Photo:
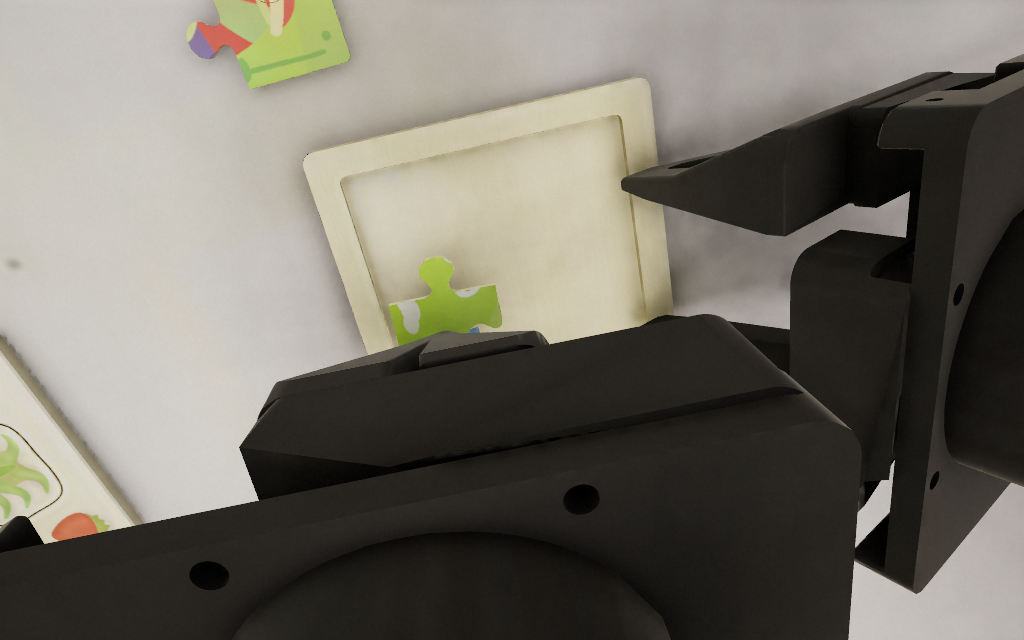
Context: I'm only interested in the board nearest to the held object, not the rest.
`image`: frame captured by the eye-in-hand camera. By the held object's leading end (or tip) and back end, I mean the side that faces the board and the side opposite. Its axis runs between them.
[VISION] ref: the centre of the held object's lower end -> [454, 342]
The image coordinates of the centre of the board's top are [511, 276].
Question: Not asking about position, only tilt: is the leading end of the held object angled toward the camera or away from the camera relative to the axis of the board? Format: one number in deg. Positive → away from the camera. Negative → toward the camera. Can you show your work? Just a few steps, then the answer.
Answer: Leading end at [454, 342]
10 mm back along its center line: [452, 355]
If it were straight, that would be at [457, 358]
The difference has a component of 4.8 px toward the camera
At about 3.44 px/mm, that's 4.8 / 3.44 = 1.4 mm
Its back end leans asin(1.4 / 10) = 8° that way, so its leading end points away from the camera
=> 8

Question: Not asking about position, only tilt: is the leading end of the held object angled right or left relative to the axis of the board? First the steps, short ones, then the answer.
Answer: Leading end at [454, 342]
10 mm back along its center line: [452, 355]
If it were straight, that would be at [457, 358]
The difference has a component of 3.6 px left
At about 3.83 px/mm, that's 3.6 / 3.83 = 0.9 mm
Its back end leans asin(0.9 / 10) = 5° that way, so its leading end points right
=> Right

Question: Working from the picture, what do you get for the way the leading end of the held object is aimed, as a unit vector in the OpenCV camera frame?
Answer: [-0.04, -0.29, 0.96]

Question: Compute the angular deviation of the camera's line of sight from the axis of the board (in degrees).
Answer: 21

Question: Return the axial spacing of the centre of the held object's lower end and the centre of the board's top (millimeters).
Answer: 36.0

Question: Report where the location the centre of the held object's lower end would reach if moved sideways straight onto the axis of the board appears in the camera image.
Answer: [534, 316]

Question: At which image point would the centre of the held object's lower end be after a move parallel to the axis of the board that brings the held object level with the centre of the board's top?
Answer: [443, 297]

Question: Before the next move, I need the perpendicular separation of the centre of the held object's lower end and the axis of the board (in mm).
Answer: 23.6

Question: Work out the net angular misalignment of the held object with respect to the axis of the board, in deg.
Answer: 10
